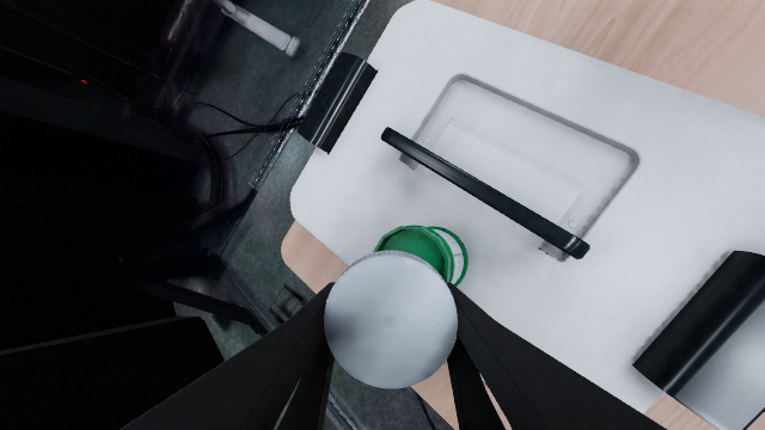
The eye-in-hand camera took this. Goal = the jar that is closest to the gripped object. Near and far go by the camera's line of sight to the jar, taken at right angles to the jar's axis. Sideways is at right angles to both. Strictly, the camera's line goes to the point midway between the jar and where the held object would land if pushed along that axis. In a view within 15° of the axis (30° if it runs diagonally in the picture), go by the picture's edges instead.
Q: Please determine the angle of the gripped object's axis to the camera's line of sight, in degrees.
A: 19

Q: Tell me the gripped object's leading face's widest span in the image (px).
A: 125

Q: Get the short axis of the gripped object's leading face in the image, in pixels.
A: 122

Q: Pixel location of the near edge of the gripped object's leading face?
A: x=446, y=284

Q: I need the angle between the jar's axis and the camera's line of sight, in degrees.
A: 19

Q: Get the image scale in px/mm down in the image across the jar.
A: 2.4

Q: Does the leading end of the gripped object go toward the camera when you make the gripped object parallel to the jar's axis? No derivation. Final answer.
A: yes

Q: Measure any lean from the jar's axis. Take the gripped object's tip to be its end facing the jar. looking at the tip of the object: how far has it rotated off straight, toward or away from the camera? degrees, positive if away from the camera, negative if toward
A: +17°

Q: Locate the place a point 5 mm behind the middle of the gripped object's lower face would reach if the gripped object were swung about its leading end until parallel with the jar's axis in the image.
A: x=384, y=315

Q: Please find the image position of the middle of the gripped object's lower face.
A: x=390, y=312

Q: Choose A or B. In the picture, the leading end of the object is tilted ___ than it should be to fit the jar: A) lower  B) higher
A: B

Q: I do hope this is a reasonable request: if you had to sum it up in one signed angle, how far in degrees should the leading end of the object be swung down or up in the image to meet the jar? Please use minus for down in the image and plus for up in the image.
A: -13°

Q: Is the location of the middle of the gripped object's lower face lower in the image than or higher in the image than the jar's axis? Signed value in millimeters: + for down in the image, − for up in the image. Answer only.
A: +13.0

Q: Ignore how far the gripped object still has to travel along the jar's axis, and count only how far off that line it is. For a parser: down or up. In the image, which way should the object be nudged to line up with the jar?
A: up

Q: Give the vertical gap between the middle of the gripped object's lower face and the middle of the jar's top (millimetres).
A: 29.7

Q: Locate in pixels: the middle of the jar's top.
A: x=407, y=266

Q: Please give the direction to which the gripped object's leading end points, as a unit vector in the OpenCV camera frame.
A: [0.04, -0.01, 1.00]
